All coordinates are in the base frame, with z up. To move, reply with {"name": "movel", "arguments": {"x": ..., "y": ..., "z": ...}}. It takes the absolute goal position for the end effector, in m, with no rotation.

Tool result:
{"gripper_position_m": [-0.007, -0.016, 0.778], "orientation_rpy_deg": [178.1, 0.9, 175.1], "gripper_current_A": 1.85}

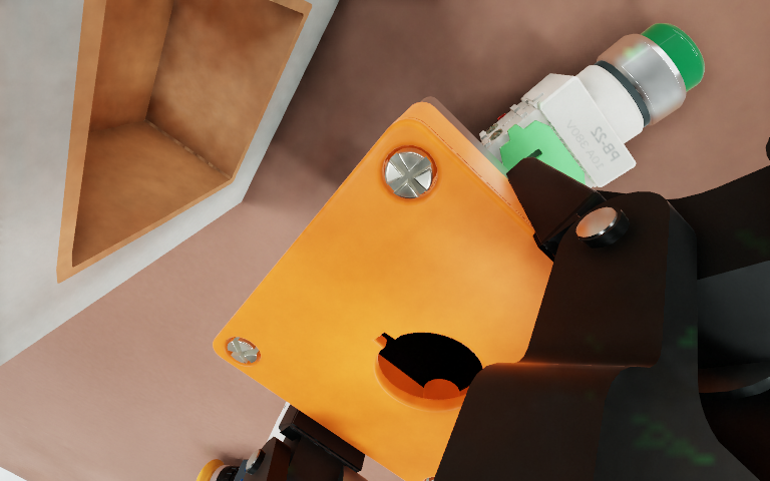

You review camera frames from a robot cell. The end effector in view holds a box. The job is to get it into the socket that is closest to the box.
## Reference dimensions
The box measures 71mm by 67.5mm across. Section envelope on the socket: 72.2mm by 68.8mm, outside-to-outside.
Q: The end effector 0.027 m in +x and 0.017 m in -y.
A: {"name": "movel", "arguments": {"x": 0.020, "y": -0.033, "z": 0.778}}
